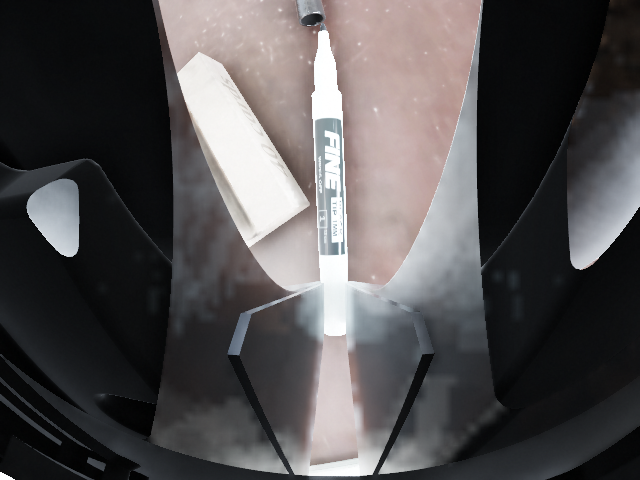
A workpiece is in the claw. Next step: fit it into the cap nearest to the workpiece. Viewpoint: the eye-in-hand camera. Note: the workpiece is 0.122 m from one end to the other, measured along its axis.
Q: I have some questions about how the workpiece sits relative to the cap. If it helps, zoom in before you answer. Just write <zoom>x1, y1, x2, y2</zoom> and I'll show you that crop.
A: <zoom>280, 0, 380, 100</zoom>
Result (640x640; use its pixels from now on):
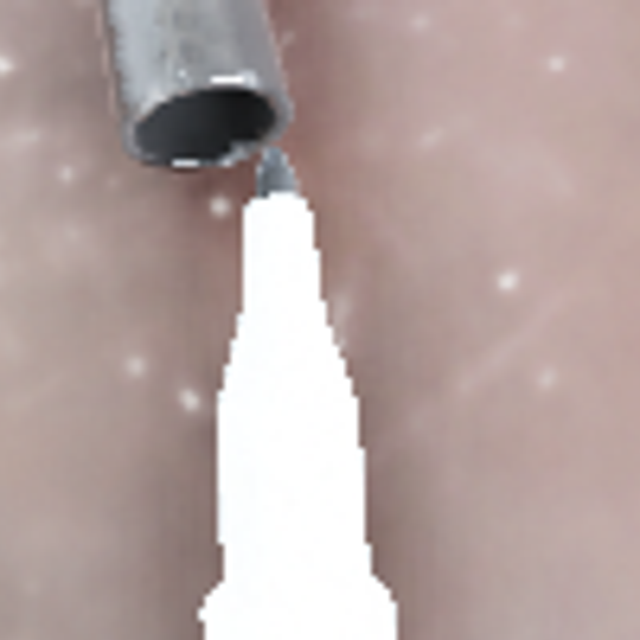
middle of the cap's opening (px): (206, 128)
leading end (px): (273, 146)
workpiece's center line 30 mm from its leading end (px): (295, 551)
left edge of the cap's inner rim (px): (136, 142)
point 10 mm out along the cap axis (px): (233, 254)
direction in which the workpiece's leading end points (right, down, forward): [-0.04, -1.00, -0.05]
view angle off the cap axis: 58°
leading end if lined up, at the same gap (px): (212, 156)
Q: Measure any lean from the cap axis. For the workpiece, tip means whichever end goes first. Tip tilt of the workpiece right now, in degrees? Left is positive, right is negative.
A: -7°
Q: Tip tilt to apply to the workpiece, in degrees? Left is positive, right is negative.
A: +7°
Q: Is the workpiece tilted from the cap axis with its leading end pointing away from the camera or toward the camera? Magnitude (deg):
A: away, 4°
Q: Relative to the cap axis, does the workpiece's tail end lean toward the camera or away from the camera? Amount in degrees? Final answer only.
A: toward, 4°
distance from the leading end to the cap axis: 3.9 mm
